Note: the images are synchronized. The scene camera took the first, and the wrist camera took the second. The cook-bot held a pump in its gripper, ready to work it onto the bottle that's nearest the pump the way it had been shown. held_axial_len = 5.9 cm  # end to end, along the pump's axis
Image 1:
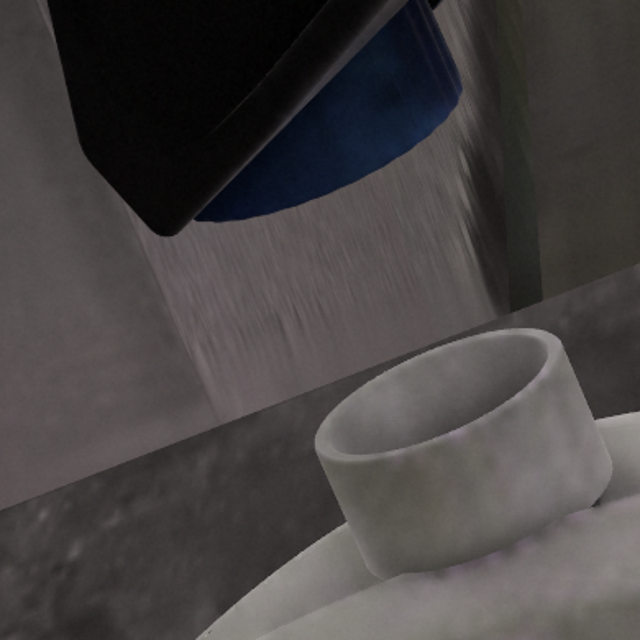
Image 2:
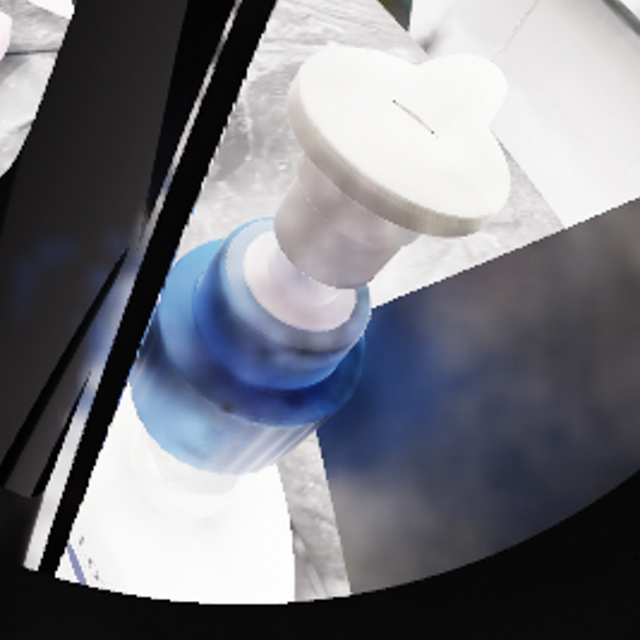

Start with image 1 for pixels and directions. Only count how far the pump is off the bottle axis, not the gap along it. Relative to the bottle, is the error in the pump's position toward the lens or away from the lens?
Toward the lens
